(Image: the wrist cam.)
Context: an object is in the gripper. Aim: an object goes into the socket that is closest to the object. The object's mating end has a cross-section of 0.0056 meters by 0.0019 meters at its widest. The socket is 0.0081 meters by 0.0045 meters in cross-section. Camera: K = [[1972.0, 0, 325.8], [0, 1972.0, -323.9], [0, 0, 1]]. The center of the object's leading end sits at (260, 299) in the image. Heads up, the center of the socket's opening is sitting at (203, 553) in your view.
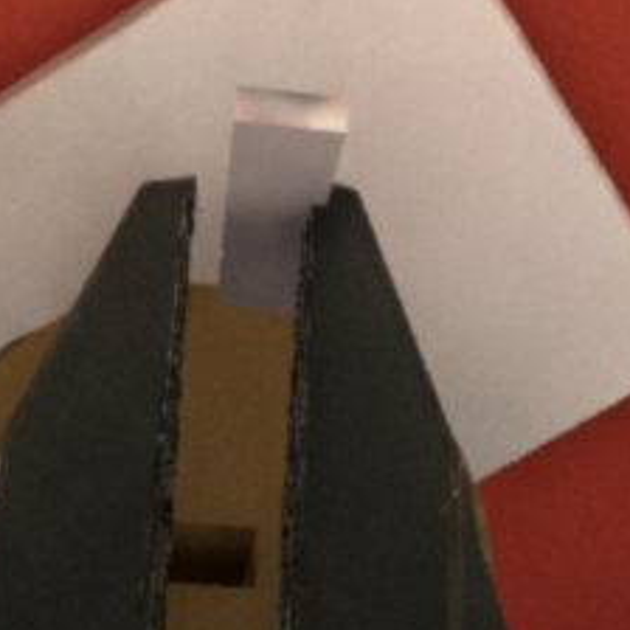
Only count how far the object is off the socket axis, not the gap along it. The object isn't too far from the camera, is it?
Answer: Yes, it is.
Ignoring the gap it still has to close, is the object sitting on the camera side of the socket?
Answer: No
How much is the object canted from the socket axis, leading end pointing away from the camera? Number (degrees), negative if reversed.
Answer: 9
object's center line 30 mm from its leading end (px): (298, 116)
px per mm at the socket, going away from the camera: 13.7
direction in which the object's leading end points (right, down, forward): [-0.09, 0.58, 0.81]
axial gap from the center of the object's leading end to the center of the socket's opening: 0.0324 m
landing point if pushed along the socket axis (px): (213, 500)
